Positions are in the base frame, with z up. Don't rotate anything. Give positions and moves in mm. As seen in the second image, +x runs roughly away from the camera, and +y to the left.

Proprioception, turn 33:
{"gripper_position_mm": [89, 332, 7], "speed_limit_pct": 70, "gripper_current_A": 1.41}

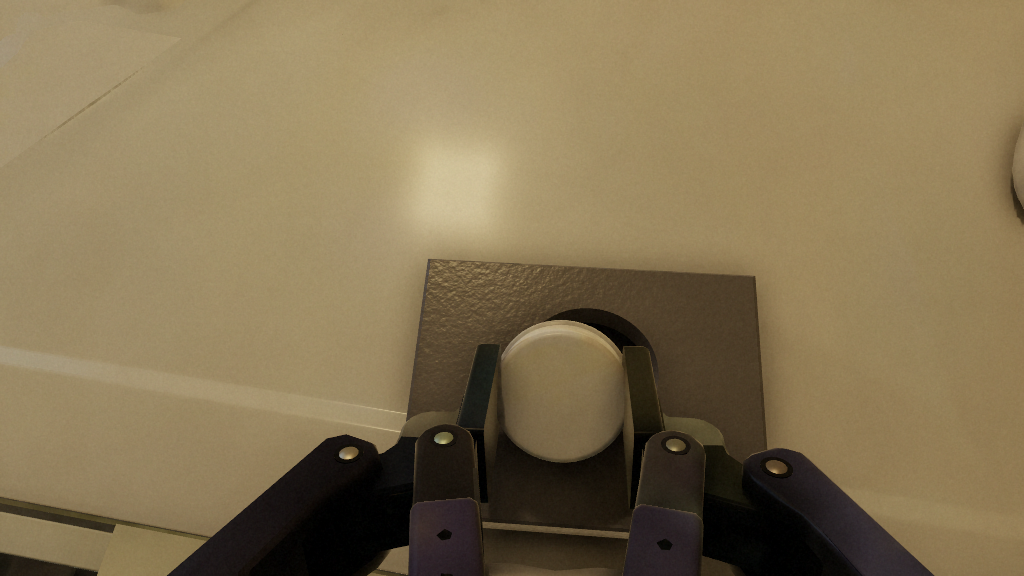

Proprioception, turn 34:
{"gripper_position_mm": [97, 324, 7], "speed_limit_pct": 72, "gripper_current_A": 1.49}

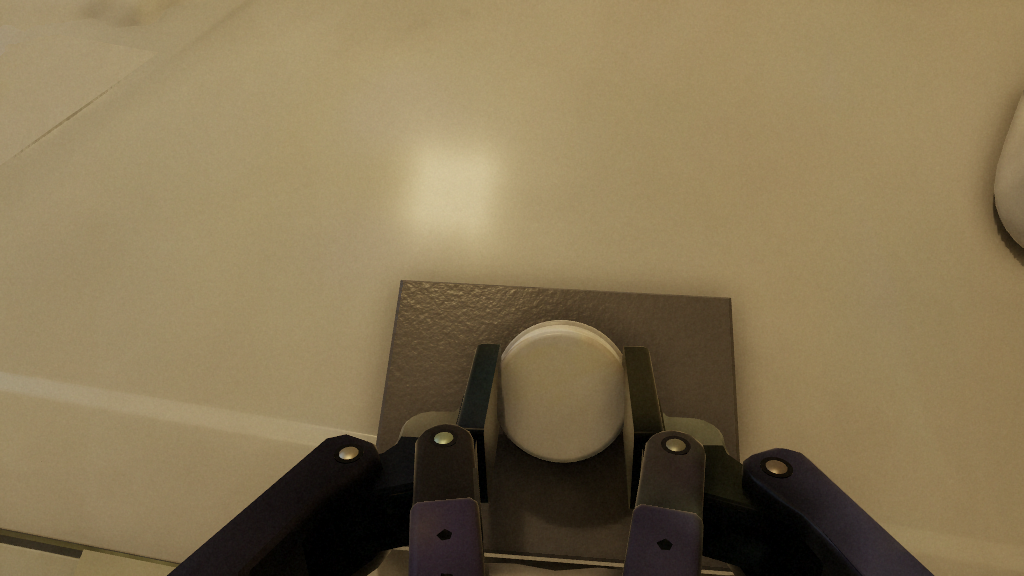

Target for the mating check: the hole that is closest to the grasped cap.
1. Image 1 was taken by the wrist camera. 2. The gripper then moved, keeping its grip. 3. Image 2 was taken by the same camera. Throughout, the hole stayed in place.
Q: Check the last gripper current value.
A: 1.49 A
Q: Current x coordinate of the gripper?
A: 97
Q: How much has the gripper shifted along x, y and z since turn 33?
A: [8, -8, 0]
